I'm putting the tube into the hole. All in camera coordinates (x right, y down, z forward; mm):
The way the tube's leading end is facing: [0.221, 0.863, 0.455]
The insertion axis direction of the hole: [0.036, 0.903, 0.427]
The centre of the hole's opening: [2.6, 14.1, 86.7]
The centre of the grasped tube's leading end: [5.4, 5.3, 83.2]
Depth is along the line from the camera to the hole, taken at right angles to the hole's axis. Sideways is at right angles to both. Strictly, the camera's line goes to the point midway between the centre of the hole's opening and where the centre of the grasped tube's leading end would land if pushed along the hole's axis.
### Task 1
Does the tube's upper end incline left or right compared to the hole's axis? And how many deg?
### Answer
11° left

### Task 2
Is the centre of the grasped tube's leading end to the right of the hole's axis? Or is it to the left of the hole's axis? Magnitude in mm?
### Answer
3.1 mm right

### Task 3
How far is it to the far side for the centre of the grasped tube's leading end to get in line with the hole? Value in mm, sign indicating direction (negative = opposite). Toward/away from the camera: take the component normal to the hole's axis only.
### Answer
-0.7

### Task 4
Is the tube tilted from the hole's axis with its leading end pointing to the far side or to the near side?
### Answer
Far side
